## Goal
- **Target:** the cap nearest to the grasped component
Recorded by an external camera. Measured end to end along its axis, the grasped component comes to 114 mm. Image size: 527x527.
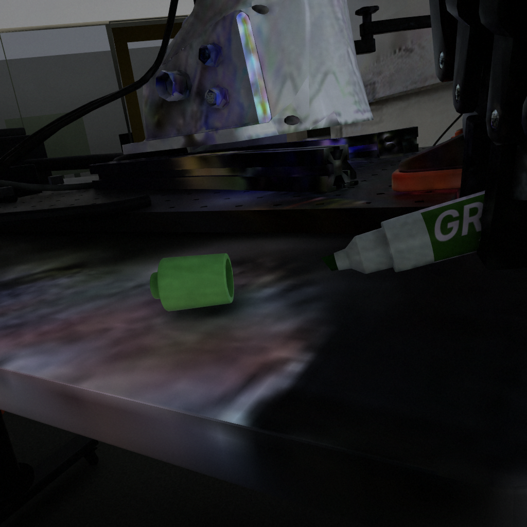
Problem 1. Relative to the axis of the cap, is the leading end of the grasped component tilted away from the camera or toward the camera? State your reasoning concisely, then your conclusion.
If it were straight, the grasped component would be seen about 92° from end-on
It's seen about 84° from end-on
Its rear end leans 92 - 84 = 8° toward the camera, so its leading end points away from the camera
Answer: Away
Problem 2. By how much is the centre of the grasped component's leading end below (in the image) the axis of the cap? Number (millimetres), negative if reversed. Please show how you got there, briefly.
Leading end at (323,263), cap at (229,277)
Gap along the axis ≈ 32.0 mm
Pushed straight in, it lands at (228,273)
Its miss has a component of 4.3 px up in the image
Scale that way ≈ 2.94 px/mm
Offset = 4.3 / 2.94 = 1.5 mm
Answer: -1.5
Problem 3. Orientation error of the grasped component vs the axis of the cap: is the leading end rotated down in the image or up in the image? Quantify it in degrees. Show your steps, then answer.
Leading end at (323,263)
30 mm back along its center line: (414,238)
If it were straight, that would be at (415,254)
The difference has a component of 15.6 px up in the image
At about 3.1 px/mm, that's 15.6 / 3.1 = 5.0 mm
Its rear end leans asin(5.0 / 30) = 10° that way, so its leading end points down in the image
Answer: Down, 10 degrees
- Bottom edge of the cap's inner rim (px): (231,297)
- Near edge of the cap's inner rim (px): (226,278)
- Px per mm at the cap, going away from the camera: 0.5
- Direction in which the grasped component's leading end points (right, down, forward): [-0.94, 0.27, 0.22]
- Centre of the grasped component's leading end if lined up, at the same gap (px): (323,268)
